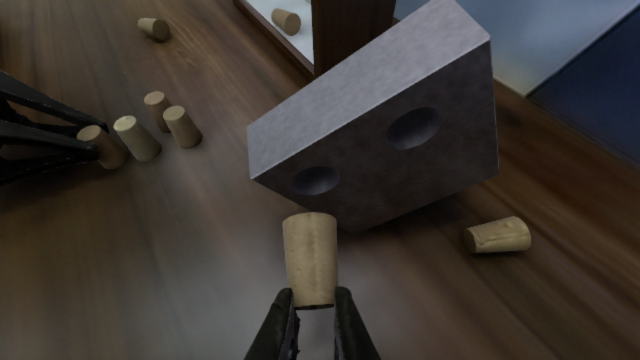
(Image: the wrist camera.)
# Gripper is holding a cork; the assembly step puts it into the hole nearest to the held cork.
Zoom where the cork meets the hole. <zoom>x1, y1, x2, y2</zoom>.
<zoom>150, 80, 400, 330</zoom>
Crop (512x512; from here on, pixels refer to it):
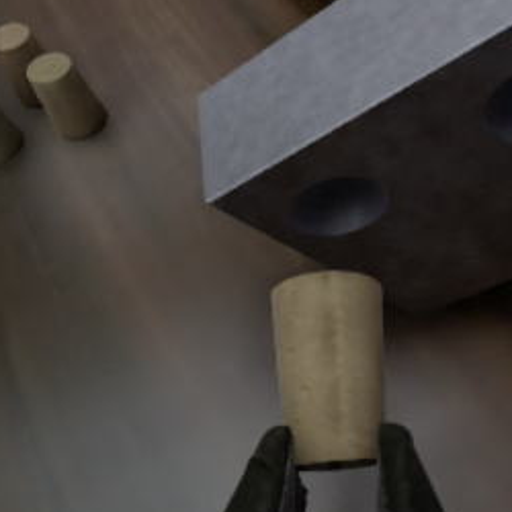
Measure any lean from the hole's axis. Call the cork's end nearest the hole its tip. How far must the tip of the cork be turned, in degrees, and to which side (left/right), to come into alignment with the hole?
7 degrees, left
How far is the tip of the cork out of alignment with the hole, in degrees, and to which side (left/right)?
7 degrees, right
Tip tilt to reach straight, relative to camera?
3° away from the camera.
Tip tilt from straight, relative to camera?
3° toward the camera.
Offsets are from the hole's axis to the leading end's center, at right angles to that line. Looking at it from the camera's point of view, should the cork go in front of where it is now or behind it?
behind
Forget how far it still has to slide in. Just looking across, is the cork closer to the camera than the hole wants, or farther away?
closer
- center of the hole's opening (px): (338, 208)
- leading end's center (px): (326, 292)
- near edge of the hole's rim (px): (333, 178)
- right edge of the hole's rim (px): (388, 197)
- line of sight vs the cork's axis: 69 deg
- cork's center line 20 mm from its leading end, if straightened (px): (346, 397)
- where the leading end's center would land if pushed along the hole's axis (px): (310, 209)
